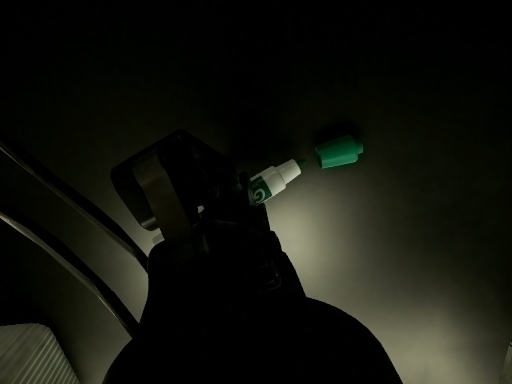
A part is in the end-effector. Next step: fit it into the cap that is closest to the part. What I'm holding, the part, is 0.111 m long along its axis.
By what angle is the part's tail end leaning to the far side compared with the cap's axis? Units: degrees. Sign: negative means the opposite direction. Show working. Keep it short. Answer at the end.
If it were straight, the part would be seen about 84° from end-on
It's seen about 75° from end-on
Its tail end leans 84 - 75 = 9° to the near side, so its leading end points to the far side
So: -9

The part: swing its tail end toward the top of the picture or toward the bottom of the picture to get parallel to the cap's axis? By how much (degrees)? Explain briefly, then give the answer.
Leading end at (305, 160)
30 mm back along its center line: (267, 183)
If it were straight, that would be at (262, 172)
The difference has a component of 12.5 px toward the bottom of the picture
At about 1.5 px/mm, that's 12.5 / 1.5 = 8.3 mm
Its tail end leans asin(8.3 / 30) = 16° that way, so its leading end points toward the top of the picture
So: 16° up
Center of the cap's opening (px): (318, 157)
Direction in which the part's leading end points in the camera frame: [0.85, -0.52, 0.07]
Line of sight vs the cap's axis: 81°
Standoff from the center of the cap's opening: 9.2 mm
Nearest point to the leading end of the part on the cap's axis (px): (305, 161)
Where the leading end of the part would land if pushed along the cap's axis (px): (318, 157)
